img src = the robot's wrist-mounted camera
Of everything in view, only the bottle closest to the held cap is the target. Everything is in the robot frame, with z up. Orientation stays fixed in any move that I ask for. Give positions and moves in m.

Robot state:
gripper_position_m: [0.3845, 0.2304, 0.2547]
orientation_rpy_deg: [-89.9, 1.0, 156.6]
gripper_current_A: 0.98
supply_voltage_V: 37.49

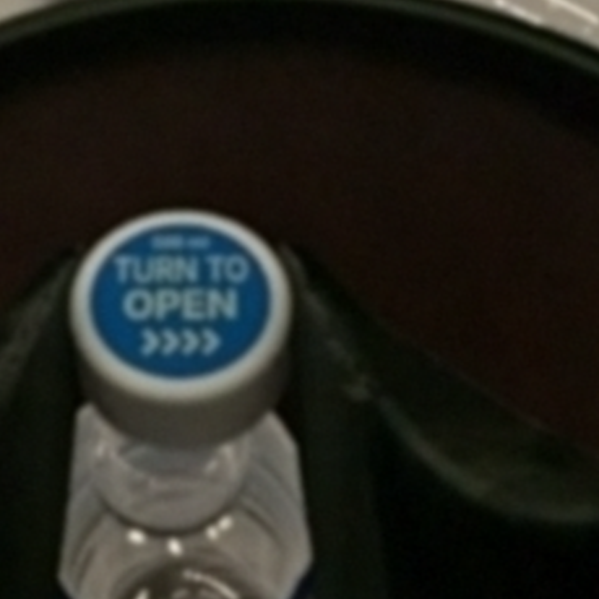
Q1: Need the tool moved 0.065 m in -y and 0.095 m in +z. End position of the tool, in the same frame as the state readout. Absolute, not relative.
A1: [0.3845, 0.1654, 0.3497]
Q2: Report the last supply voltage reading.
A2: 37.49 V
